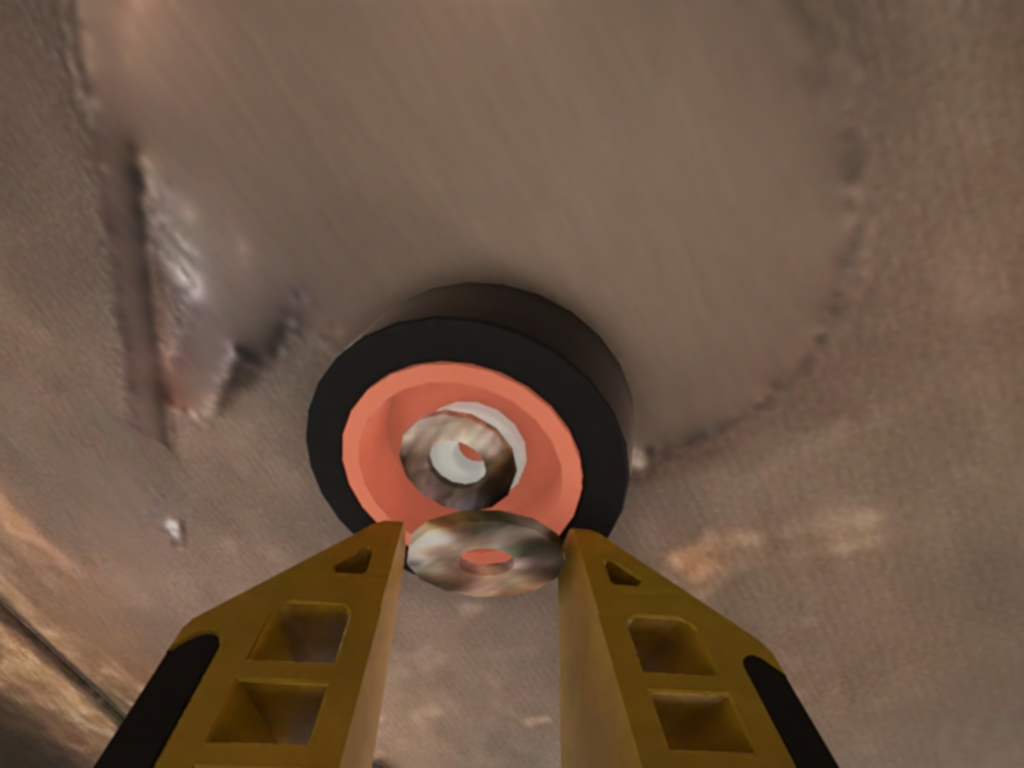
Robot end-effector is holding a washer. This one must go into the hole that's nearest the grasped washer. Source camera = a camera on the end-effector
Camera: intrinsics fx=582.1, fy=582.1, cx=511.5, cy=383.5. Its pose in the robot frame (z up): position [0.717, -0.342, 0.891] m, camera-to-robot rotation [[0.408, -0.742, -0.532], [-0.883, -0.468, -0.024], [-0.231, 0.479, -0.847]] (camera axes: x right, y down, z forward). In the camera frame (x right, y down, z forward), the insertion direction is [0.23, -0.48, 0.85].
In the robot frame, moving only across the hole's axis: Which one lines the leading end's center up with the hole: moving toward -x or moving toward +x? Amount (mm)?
+x, 3.2 mm

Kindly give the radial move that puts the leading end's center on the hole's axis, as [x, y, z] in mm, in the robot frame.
[3.2, 12.1, 0.0]

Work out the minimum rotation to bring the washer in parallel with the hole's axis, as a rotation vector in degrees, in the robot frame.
[-18, 9, 0]

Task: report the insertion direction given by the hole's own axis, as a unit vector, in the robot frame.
[0.00, 0.00, -1.00]

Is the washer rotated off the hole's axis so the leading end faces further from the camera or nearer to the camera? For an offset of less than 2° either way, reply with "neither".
Nearer

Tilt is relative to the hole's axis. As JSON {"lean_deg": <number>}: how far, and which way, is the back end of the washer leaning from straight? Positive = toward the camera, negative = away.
{"lean_deg": -11}

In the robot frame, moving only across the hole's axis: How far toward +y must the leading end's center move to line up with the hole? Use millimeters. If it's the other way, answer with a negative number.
12.1

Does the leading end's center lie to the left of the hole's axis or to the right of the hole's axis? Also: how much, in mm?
Right, 11.7 mm

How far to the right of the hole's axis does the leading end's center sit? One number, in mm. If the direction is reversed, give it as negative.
11.7

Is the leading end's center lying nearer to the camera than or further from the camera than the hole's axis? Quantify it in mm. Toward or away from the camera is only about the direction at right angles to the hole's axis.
Further, 4.3 mm

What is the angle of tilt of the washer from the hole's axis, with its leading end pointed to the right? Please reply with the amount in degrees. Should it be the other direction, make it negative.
-17

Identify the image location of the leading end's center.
x=486, y=551

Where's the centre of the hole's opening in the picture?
x=456, y=473

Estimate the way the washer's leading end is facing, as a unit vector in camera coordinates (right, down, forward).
[0.00, -0.71, 0.70]

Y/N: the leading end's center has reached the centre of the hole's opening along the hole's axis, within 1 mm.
No

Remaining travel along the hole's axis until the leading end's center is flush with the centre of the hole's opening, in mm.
11.9 mm

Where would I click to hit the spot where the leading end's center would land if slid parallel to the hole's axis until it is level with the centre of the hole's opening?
x=501, y=510

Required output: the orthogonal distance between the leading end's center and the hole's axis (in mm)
12.5 mm
